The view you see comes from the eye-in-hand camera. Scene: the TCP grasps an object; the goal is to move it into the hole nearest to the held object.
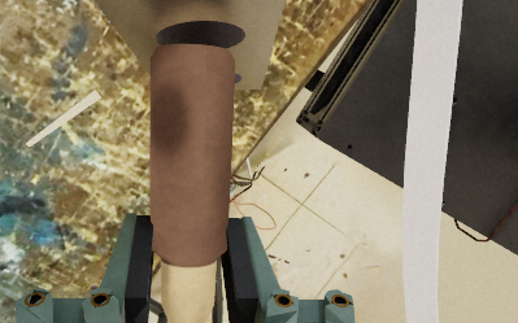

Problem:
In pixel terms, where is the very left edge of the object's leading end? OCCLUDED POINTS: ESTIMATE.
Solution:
(154, 48)
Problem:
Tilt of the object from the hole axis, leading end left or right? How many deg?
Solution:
5° right
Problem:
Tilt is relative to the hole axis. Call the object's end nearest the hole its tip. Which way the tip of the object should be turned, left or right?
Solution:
It should be turned to the left.
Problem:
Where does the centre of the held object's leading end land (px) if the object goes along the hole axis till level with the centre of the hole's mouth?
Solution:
(192, 38)
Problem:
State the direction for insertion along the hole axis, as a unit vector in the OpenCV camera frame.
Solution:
[-0.06, -1.00, -0.01]
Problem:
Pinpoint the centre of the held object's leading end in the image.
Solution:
(193, 49)
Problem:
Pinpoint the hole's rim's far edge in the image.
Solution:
(201, 52)
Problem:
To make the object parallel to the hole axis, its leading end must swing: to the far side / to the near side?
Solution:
far side
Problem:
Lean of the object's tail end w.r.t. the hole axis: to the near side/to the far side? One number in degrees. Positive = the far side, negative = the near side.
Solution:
9
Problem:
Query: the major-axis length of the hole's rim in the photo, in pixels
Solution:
90
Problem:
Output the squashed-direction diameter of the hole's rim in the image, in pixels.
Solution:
32
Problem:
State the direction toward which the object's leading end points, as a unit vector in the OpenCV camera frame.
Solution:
[0.03, -0.99, -0.17]
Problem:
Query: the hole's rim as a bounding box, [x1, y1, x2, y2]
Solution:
[155, 20, 245, 52]
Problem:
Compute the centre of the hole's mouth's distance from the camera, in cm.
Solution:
19.0 cm
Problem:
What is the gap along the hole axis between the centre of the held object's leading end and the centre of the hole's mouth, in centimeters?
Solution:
0.5
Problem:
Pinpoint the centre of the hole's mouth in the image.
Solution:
(200, 38)
